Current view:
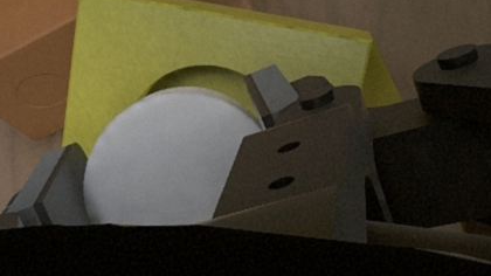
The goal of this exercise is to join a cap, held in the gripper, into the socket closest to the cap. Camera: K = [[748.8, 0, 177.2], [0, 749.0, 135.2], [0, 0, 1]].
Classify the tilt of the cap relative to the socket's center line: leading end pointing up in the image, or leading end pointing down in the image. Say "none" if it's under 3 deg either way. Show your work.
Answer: Leading end at (187, 175)
10 mm back along its center line: (184, 184)
If it were straight, that would be at (177, 190)
The difference has a component of 6.6 px up in the image
At about 4.96 px/mm, that's 6.6 / 4.96 = 1.3 mm
Its tail end leans asin(1.3 / 10) = 7° that way, so its leading end points down in the image
Answer: down

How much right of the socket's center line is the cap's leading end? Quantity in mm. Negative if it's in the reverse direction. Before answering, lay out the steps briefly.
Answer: Leading end at (187, 175), socket at (206, 149)
Gap along the axis ≈ 35.5 mm
Pushed straight in, it lands at (215, 134)
Its miss has a component of 9.1 px right
Scale that way ≈ 3.94 px/mm
Offset = 9.1 / 3.94 = 2.3 mm
Answer: +2.3

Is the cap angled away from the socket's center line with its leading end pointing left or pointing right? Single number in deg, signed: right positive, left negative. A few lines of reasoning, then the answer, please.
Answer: Leading end at (187, 175)
10 mm back along its center line: (184, 184)
If it were straight, that would be at (177, 190)
The difference has a component of 7.1 px right
At about 5.11 px/mm, that's 7.1 / 5.11 = 1.4 mm
Its tail end leans asin(1.4 / 10) = 8° that way, so its leading end points left
Answer: -8

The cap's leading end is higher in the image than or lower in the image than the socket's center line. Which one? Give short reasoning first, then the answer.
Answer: Leading end at (187, 175), socket at (206, 149)
Gap along the axis ≈ 35.5 mm
Pushed straight in, it lands at (215, 134)
Its miss has a component of 15.5 px up in the image
Scale that way ≈ 3.85 px/mm
Offset = 15.5 / 3.85 = 4.0 mm
Answer: higher
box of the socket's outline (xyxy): [125, 65, 291, 228]
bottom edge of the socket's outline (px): (205, 228)
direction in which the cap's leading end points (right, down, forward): [0.07, -0.11, 0.99]
